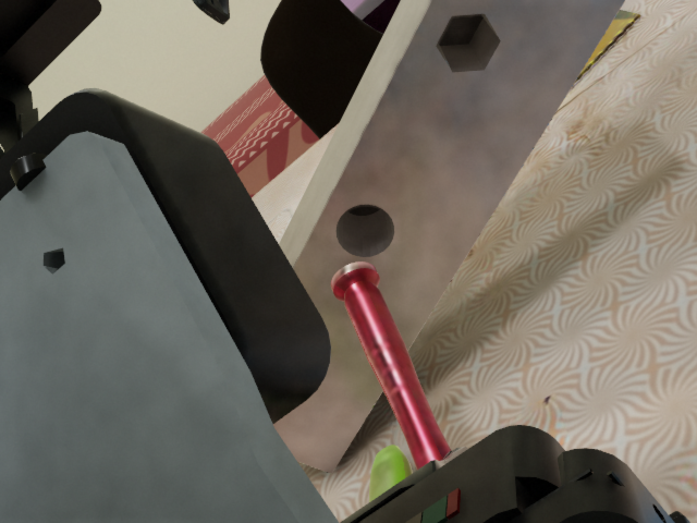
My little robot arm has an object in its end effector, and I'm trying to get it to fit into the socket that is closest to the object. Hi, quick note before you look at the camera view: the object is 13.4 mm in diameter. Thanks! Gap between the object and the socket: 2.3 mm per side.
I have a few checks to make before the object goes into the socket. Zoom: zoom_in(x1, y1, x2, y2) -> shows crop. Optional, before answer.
zoom_in(200, 130, 490, 420)
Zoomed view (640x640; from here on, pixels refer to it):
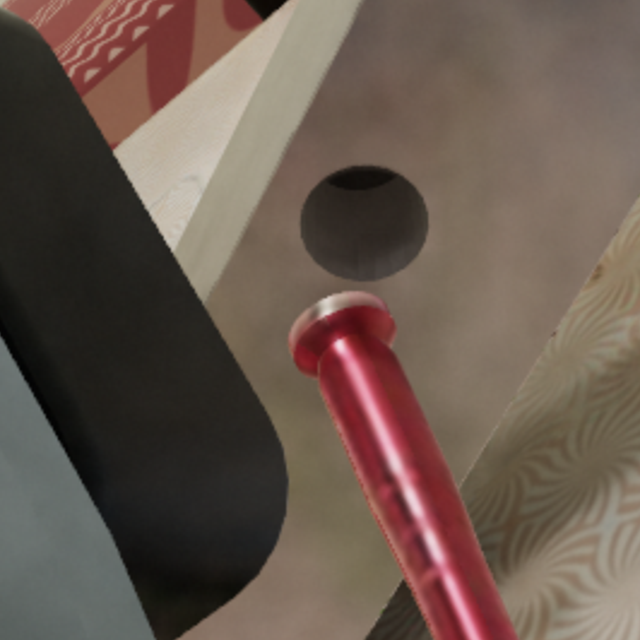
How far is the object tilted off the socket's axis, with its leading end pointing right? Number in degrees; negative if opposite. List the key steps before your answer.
Leading end at (336,324)
30 mm back along its center line: (418,508)
If it were straight, that would be at (341,454)
The difference has a component of 73.9 px right
At about 8.81 px/mm, that's 73.9 / 8.81 = 8.4 mm
Its back end leans asin(8.4 / 30) = 16° that way, so its leading end points left
Answer: -16
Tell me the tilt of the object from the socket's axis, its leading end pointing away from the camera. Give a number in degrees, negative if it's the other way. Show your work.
Leading end at (336,324)
30 mm back along its center line: (418,508)
If it were straight, that would be at (341,454)
The difference has a component of 73.0 px away from the camera
At about 7.36 px/mm, that's 73.0 / 7.36 = 9.9 mm
Its back end leans asin(9.9 / 30) = 19° that way, so its leading end points toward the camera
Answer: -19
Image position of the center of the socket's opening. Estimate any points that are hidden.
(364,224)
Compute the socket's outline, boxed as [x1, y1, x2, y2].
[299, 165, 428, 281]
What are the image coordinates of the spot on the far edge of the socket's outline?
(367,281)
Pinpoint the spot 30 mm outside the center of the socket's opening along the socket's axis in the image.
(371,328)
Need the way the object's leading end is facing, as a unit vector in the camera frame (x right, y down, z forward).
[-0.31, -0.70, 0.65]
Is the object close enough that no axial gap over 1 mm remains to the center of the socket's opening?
no
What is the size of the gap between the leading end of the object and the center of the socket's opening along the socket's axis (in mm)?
29.9 mm
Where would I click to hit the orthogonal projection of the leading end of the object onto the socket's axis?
(371,327)
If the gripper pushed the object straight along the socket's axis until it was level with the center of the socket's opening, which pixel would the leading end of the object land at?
(332,221)
